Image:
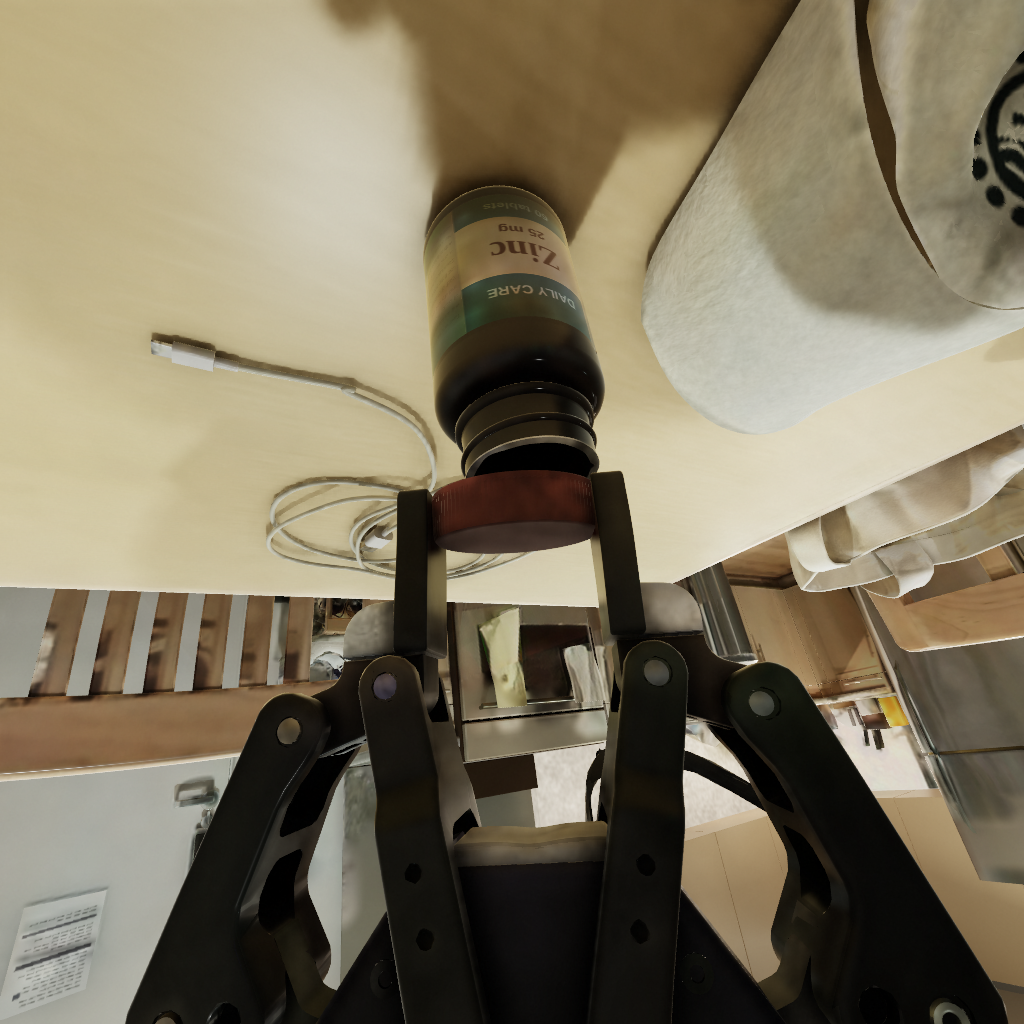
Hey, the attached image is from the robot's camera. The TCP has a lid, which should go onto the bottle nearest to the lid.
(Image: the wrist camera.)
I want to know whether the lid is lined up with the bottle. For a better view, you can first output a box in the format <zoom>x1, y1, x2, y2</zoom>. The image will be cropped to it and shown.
<zoom>330, 360, 640, 670</zoom>
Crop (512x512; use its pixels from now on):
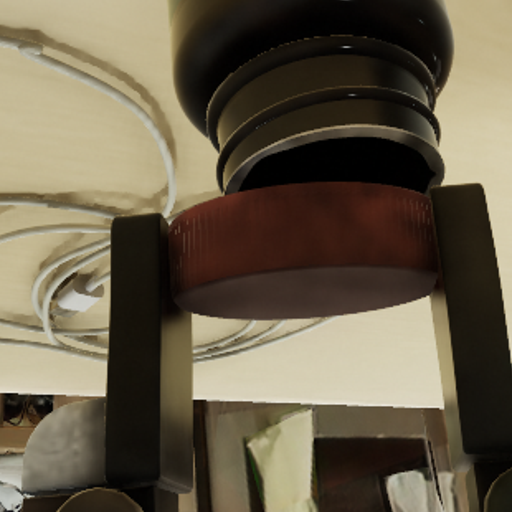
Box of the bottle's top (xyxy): [224, 128, 446, 245]
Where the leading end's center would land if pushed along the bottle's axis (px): (299, 192)
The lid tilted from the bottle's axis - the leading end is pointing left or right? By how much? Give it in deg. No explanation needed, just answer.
Right, 4 degrees
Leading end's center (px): (304, 226)
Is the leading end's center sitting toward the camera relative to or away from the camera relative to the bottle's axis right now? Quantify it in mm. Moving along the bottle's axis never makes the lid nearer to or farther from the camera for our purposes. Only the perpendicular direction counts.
Toward, 2.1 mm
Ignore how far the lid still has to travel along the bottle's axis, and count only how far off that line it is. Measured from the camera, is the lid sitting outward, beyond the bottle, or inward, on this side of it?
Inward
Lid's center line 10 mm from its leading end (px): (309, 290)
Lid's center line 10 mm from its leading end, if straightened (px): (313, 286)
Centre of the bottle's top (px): (334, 193)
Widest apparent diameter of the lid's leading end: 274 px
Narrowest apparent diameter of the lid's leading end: 75 px
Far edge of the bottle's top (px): (340, 243)
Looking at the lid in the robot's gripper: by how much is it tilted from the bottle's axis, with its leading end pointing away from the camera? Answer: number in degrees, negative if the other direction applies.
-12
